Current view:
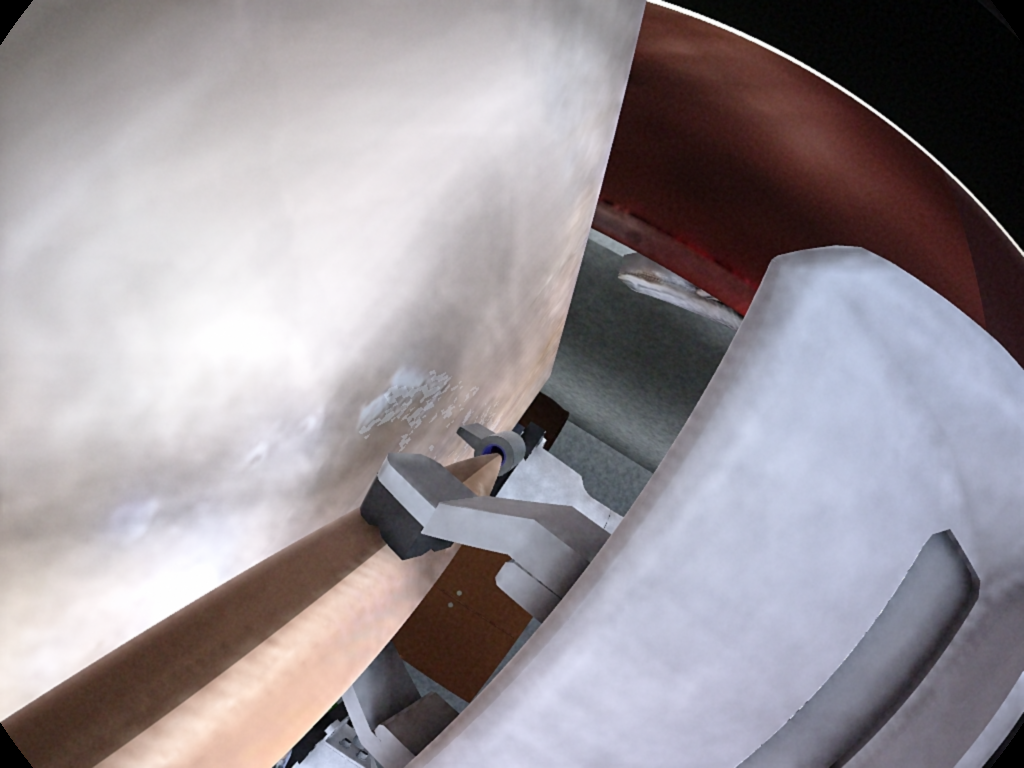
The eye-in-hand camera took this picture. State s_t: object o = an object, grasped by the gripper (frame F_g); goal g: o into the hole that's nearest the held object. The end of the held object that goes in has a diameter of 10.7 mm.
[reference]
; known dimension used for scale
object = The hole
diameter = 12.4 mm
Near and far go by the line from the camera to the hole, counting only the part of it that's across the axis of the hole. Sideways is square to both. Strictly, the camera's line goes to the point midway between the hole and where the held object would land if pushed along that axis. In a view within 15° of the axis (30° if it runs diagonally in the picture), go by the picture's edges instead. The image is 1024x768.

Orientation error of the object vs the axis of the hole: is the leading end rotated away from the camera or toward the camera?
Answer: Away

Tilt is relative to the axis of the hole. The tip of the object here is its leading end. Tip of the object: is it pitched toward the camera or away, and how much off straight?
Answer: Away, 2°

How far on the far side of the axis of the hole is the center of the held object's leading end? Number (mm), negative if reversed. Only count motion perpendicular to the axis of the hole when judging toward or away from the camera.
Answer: -2.0

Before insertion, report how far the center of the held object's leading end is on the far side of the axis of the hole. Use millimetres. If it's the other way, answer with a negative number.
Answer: -2.0

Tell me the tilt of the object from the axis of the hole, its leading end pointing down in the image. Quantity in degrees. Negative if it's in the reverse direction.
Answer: -3
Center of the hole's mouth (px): (493,456)
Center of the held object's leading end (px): (496,458)
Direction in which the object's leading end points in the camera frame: [0.16, 0.00, 0.99]
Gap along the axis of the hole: 3.0 mm
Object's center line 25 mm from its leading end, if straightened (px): (484,465)
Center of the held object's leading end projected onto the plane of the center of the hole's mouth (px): (498,457)
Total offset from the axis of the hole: 2.8 mm
